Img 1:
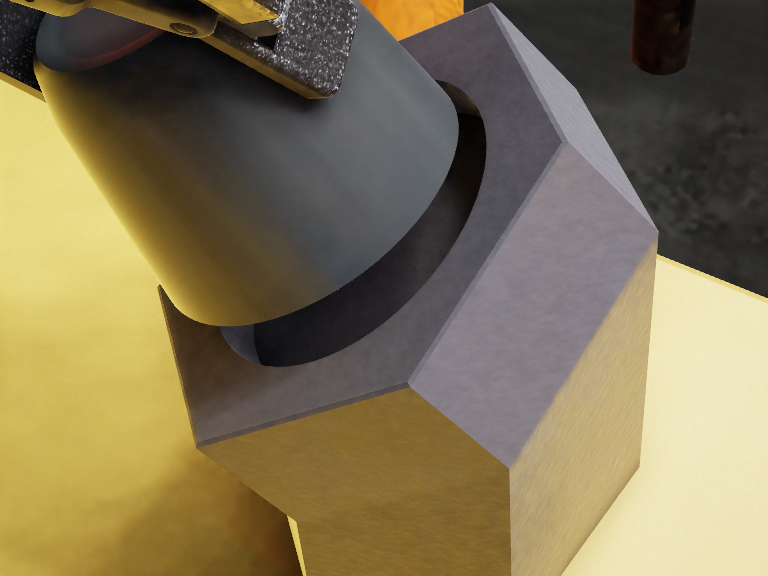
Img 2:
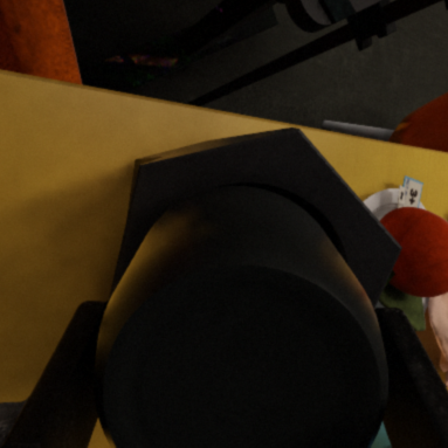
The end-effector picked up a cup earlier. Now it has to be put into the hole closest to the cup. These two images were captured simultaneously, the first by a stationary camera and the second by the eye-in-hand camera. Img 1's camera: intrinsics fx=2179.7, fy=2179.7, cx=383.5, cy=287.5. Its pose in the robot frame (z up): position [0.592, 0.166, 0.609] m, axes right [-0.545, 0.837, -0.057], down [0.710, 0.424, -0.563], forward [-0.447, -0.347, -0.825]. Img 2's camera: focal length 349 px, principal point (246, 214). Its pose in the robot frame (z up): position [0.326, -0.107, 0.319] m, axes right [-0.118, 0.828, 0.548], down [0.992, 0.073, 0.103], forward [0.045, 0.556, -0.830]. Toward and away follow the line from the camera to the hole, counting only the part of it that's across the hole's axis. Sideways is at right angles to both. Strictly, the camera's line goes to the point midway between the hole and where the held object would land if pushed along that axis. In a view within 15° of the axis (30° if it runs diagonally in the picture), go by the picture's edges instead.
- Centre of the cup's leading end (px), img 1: (309, 198)
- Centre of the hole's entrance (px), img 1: (345, 218)
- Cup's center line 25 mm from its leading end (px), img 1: (250, 122)
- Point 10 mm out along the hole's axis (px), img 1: (317, 194)
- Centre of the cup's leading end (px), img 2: (237, 286)
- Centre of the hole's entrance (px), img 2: (248, 277)
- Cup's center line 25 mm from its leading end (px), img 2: (238, 310)
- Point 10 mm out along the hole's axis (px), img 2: (248, 288)
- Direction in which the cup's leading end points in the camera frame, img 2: [-0.03, -0.11, 0.99]
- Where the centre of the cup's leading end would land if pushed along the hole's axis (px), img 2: (239, 277)
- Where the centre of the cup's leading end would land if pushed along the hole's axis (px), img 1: (333, 219)
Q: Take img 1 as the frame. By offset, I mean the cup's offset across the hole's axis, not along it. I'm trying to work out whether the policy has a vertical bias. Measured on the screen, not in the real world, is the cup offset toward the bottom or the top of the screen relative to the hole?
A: Bottom
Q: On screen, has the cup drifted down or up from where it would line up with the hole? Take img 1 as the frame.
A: Down
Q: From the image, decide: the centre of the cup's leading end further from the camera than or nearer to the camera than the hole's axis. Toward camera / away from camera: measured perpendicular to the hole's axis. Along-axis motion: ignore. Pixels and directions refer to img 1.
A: Further
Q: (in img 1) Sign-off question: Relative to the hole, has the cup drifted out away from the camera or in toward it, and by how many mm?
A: Out away from the camera, 3.5 mm
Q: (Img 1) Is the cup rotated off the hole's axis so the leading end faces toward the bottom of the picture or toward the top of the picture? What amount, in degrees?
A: Down, 9°
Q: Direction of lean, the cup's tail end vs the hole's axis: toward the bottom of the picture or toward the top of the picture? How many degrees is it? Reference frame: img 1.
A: Up, 9°
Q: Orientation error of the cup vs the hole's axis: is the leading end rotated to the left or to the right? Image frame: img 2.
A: Left
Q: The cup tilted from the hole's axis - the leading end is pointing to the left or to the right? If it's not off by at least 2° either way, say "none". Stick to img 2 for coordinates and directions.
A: Left
